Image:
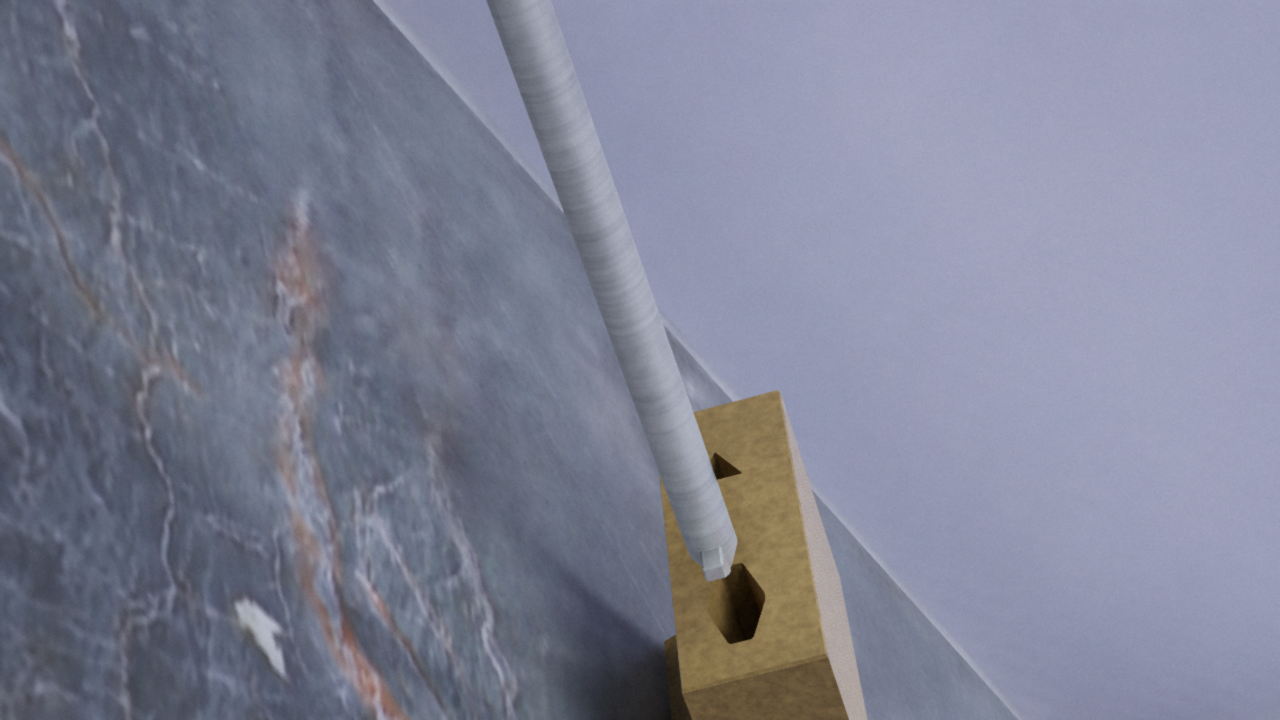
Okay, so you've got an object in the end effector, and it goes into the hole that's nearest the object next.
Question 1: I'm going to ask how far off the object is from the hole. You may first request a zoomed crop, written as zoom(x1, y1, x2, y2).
zoom(440, 270, 880, 710)
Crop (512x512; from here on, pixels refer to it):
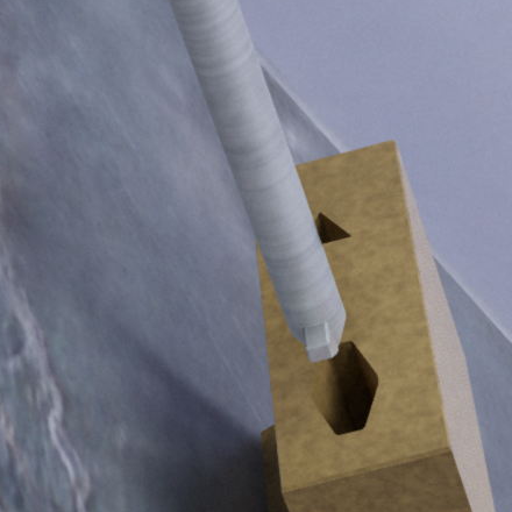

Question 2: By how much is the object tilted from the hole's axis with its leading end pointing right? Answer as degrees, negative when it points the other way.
0

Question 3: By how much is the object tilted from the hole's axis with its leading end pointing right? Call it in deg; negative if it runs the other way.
0

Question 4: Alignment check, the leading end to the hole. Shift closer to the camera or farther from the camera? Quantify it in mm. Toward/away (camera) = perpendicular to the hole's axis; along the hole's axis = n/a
0.2 mm closer

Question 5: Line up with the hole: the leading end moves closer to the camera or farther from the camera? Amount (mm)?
0.2 mm closer

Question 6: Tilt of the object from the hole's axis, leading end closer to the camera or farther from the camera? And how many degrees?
1° closer

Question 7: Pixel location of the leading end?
(325, 345)

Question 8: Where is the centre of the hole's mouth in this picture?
(344, 387)

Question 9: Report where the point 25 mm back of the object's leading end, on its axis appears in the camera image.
(270, 189)

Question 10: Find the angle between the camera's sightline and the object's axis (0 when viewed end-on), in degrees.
49

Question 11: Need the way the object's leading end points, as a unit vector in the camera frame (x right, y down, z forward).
[0.27, 0.76, 0.58]

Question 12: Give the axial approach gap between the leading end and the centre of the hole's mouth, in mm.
7.3

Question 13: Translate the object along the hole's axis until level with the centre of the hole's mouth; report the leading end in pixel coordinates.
(341, 387)
